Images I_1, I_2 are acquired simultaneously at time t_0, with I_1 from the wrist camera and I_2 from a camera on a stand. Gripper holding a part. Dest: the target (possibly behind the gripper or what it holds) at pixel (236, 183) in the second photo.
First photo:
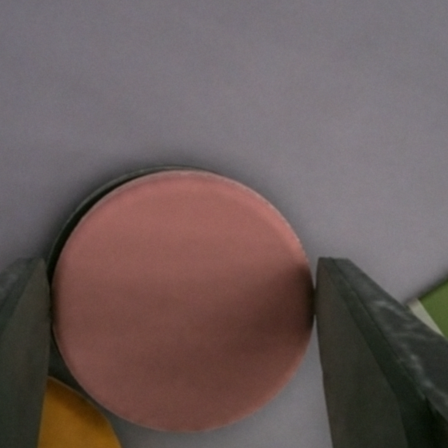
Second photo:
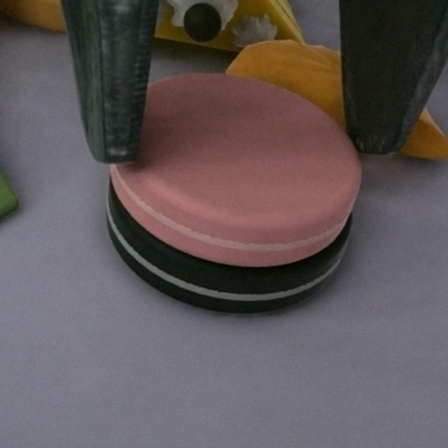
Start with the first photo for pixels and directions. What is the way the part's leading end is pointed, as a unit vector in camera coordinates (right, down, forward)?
[0.00, -0.19, 0.98]
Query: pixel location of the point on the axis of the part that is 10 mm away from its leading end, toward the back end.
[182, 309]
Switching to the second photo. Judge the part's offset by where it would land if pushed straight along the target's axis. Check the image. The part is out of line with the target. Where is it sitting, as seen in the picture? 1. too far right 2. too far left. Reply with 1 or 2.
2
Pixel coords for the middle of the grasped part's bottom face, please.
[231, 184]
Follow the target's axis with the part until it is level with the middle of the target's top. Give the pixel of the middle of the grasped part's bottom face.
[229, 192]
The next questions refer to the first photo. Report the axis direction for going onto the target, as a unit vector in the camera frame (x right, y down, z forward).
[-0.02, -0.18, 0.98]
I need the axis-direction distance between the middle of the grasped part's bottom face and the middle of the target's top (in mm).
2
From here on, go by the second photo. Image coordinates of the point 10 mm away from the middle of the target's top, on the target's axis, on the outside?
[246, 141]
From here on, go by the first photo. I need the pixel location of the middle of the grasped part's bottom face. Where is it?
[183, 292]
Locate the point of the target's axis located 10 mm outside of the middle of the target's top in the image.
[171, 318]
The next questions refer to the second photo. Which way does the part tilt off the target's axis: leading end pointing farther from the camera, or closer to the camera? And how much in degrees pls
0.9° closer
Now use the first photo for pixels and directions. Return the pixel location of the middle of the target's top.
[172, 301]
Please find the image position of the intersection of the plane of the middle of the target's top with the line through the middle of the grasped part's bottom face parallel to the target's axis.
[183, 289]
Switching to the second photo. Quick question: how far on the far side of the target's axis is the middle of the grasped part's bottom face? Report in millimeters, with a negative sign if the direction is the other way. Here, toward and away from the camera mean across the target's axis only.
-3
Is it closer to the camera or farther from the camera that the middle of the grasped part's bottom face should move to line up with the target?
farther
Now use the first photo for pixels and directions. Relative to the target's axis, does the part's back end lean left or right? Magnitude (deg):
1.2° left
